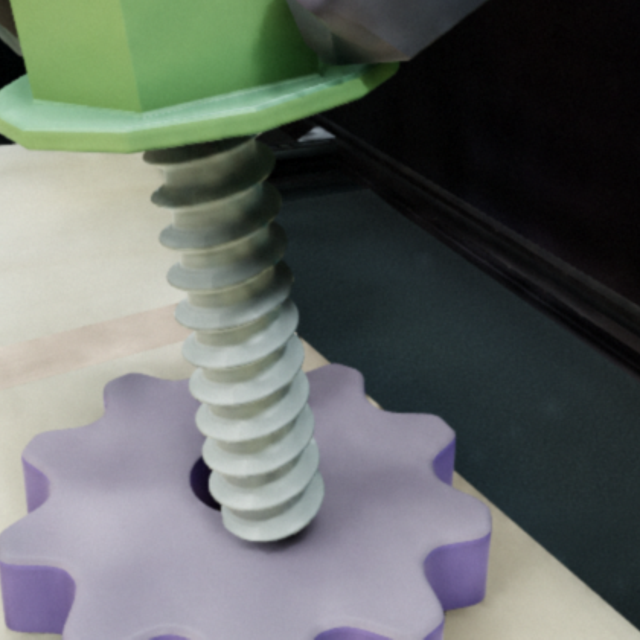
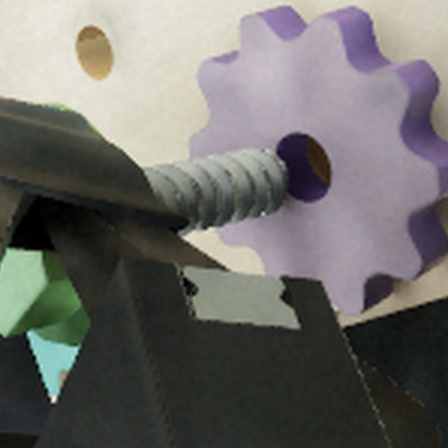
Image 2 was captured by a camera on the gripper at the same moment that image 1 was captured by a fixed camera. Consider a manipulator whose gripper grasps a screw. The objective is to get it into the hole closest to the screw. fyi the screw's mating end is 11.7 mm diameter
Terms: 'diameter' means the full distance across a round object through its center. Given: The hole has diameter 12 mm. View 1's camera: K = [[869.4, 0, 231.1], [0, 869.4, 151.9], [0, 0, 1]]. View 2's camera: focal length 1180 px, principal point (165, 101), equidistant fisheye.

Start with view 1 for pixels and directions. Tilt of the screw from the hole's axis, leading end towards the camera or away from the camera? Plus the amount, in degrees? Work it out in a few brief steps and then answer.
If it were straight, the screw would be seen about 50° from end-on
It's seen about 49° from end-on
Its tail end leans 50 - 49 = 1° towards the camera, so its leading end points away from the camera
Final answer: away, 1°

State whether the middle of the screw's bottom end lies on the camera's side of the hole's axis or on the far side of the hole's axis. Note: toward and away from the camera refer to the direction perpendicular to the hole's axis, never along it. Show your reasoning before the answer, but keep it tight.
View 1: leading end at (273, 508), hole at (244, 475)
View 2: leading end at (267, 180), hole at (302, 167)
Let g be the gap along the axis, d the offset away from view 1's camera, and s the offset to the right in view 1
s ≈ 3.1 mm
In view 1 it looks -3.2 mm out along the axis: 0.78 g + 0.62 d - 0.01 s = -3.2
In view 2 it looks 6.3 mm out along the axis: 0.68 g - 0.65 d + 0.34 s = 6.3
Solving: g = 1.3 mm, d = -6.7 mm
Final answer: camera's side

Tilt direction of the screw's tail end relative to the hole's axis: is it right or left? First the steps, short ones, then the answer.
Leading end at (273, 508)
50 mm back along its center line: (191, 36)
If it were straight, that would be at (270, 27)
The difference has a component of 79.6 px left
At about 11.72 px/mm, that's 79.6 / 11.72 = 6.8 mm
Its tail end leans asin(6.8 / 50) = 8° that way, so its leading end points right
Final answer: left

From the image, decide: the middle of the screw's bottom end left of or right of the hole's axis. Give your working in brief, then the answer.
Leading end at (273, 508), hole at (244, 475)
Gap along the axis ≈ 1.3 mm
Pushed straight in, it lands at (273, 518)
Its miss has a component of 28.7 px right
Scale that way ≈ 9.29 px/mm
Offset = 28.7 / 9.29 = 3.1 mm
Final answer: right
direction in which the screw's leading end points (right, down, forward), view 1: [0.16, 0.93, 0.32]
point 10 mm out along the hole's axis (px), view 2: (263, 184)
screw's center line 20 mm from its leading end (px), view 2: (182, 198)
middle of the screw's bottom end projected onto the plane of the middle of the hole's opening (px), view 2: (271, 178)

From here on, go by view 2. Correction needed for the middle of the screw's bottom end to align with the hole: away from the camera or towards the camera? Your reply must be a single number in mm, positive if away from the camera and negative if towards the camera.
-7.4

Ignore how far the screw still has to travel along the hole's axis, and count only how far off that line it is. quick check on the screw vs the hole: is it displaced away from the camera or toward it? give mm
away from the camera, 7.4 mm
